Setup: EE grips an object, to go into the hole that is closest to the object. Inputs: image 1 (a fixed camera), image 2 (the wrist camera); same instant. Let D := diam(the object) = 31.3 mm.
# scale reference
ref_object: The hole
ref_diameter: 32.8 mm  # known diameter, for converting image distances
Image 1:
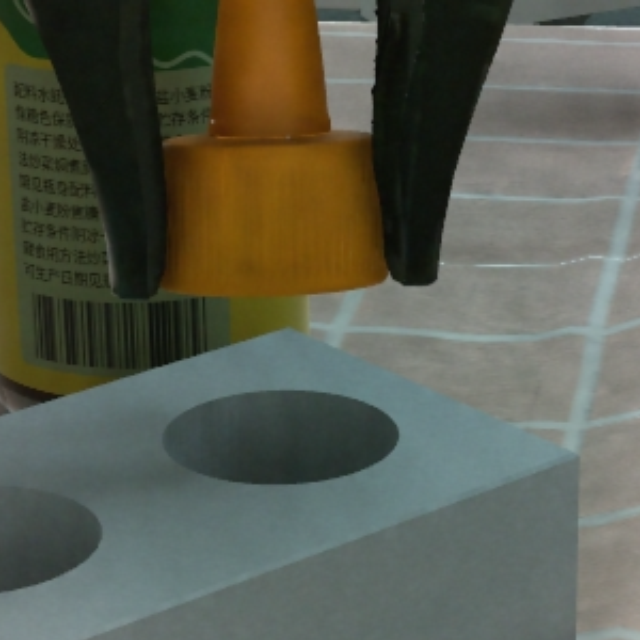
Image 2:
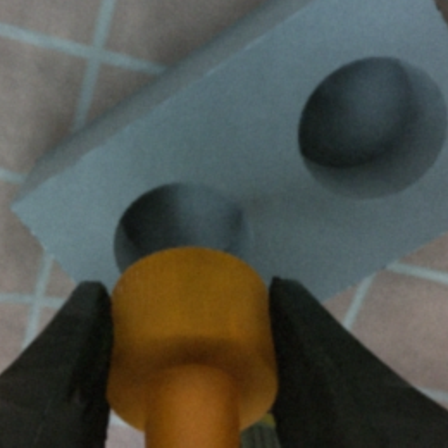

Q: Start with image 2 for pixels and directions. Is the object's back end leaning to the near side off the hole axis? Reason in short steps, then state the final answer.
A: If it were straight, the object would be seen about 34° from end-on
It's seen about 48° from end-on
Its back end leans 48 - 34 = 14° to the far side, so its leading end points to the near side
=> no
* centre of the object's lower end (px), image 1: (272, 282)
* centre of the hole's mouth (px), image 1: (280, 435)
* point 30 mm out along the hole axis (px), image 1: (275, 230)
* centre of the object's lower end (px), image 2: (189, 305)
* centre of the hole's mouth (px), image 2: (183, 247)
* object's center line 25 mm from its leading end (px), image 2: (193, 424)
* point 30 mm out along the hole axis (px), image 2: (187, 326)
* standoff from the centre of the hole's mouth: 22.3 mm
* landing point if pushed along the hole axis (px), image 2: (186, 249)
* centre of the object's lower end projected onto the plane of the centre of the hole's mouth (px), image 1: (276, 434)
